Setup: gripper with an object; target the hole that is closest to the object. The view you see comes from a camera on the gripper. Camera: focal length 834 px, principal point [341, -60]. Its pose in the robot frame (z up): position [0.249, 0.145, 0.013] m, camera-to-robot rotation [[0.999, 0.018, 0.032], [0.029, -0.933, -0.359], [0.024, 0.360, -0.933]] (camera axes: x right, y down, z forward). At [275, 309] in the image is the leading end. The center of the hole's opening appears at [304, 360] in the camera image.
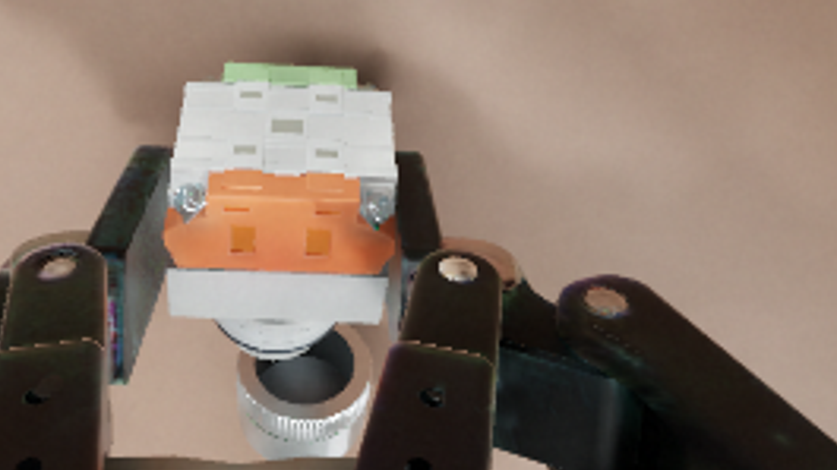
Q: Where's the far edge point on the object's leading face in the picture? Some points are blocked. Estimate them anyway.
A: [278, 262]
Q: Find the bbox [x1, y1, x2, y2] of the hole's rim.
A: [254, 321, 354, 405]
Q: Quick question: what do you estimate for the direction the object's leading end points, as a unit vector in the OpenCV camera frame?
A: [-0.08, 0.81, 0.59]
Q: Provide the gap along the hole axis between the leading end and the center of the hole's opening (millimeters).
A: 15.9
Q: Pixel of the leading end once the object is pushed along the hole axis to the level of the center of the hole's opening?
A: [272, 368]
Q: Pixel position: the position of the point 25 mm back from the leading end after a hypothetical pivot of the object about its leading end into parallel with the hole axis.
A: [279, 208]
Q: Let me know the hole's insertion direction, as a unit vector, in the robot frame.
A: [-0.03, -1.00, 0.00]
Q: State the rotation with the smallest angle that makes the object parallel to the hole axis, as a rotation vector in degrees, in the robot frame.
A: [-15, 0, 1]
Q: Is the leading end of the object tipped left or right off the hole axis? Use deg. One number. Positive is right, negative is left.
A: -1.1
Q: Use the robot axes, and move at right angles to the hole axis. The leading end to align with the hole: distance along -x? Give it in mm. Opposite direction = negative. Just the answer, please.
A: -6.6
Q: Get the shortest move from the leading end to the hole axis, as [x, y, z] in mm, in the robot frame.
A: [6.6, -0.2, -2.1]
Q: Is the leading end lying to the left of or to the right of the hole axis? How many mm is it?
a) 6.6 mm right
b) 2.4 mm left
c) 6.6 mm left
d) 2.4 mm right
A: c
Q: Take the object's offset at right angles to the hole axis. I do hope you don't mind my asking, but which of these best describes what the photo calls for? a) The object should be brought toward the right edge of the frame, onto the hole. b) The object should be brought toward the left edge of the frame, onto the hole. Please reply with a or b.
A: a
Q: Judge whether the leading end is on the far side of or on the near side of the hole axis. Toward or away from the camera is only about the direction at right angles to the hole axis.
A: Near side
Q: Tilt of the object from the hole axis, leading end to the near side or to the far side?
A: Far side
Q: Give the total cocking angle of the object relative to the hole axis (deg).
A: 14.9
